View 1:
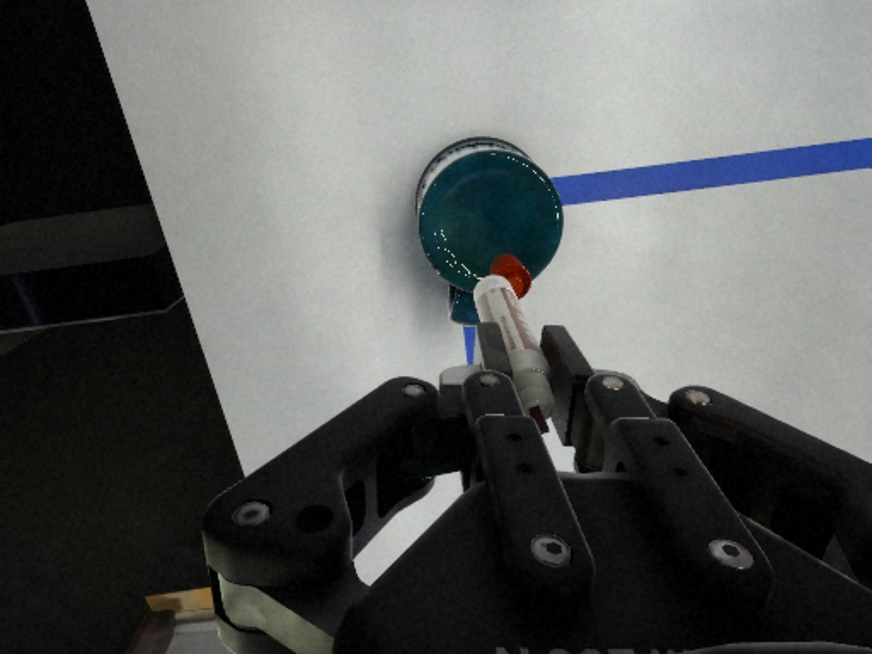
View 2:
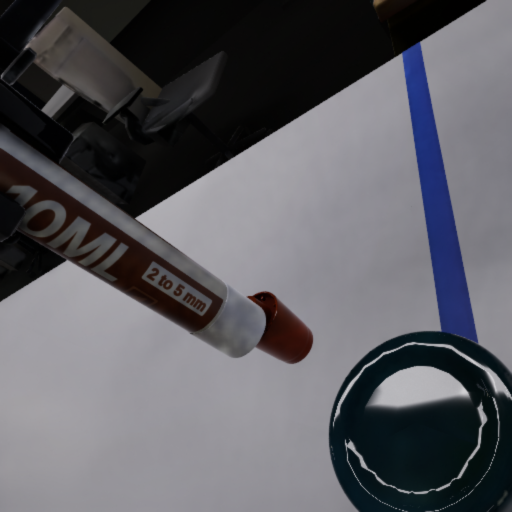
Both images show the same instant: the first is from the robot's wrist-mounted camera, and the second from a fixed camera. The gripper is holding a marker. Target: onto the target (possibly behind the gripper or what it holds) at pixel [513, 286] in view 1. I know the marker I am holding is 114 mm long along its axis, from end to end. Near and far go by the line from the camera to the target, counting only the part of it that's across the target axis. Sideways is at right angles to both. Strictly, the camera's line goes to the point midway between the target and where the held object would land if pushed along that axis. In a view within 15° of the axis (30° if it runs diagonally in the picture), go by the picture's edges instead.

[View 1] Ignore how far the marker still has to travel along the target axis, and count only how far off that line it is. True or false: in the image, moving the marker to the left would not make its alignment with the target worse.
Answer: False
